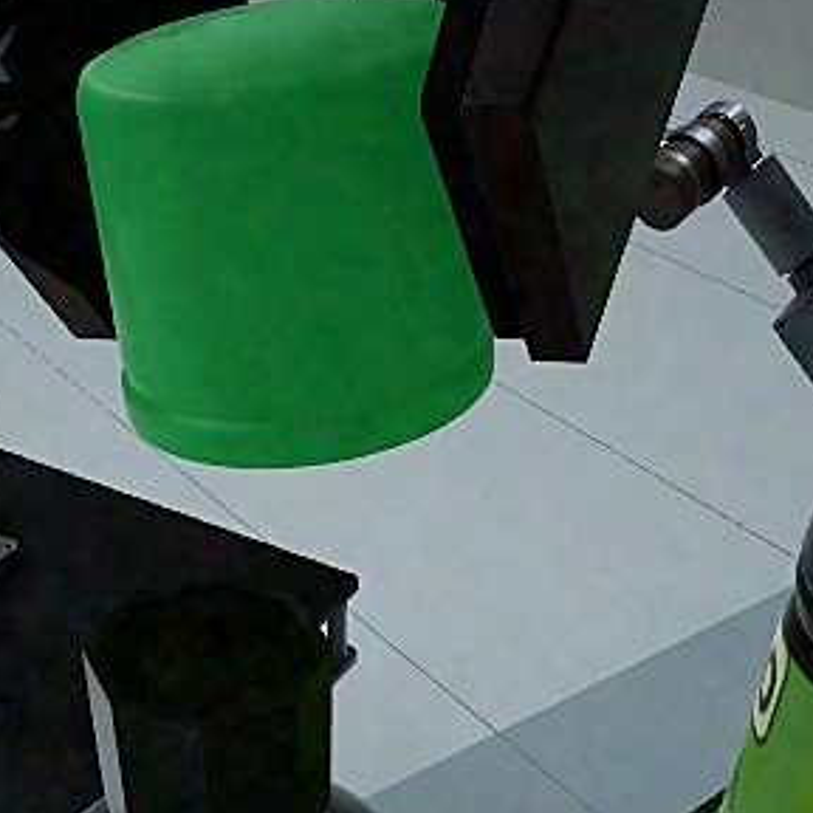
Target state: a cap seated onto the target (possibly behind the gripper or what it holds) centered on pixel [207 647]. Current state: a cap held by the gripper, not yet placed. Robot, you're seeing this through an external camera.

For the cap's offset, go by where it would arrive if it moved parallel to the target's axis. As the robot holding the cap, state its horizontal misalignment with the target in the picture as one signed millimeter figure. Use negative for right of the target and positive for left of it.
-10.1 mm
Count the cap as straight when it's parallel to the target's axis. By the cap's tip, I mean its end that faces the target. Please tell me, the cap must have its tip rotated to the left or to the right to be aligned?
To the left.
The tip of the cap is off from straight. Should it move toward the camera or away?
away
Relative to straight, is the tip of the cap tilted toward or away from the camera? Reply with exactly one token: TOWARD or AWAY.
TOWARD
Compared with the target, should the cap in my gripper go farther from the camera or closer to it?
It should go farther from the camera.
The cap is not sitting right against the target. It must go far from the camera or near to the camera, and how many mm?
Far from the camera, by 2.7 mm.
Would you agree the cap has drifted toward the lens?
Yes
